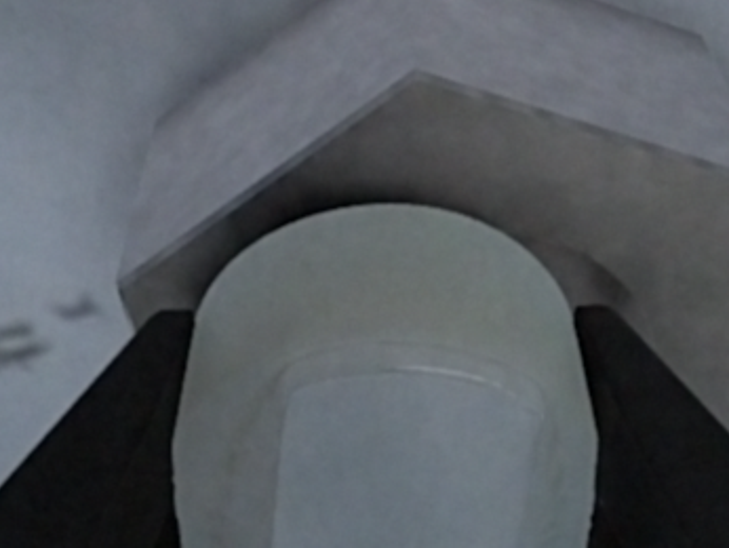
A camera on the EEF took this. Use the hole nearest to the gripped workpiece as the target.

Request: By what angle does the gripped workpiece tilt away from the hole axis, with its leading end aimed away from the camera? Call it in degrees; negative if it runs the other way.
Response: -2
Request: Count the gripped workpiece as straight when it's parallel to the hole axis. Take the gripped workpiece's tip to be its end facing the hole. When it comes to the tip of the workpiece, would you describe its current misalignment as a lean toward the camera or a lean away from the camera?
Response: Toward
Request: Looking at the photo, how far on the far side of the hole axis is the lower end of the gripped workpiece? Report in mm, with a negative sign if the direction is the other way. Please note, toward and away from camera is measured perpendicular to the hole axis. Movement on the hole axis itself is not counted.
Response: -8.4
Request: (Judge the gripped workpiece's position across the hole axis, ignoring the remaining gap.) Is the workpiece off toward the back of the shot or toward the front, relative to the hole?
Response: Toward the front
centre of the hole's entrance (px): x=469, y=381
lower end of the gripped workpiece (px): x=383, y=356
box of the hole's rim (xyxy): [280, 229, 656, 517]
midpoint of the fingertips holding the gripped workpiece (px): x=384, y=366
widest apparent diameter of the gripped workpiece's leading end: 384 px
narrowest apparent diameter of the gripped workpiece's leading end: 287 px
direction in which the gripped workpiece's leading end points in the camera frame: [-0.04, -0.45, 0.89]
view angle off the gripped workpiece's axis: 45°
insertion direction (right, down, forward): [-0.05, -0.42, 0.90]
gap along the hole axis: 5.1 mm
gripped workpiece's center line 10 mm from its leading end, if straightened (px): x=386, y=451
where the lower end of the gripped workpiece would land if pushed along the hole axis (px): x=382, y=314
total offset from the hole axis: 11.0 mm
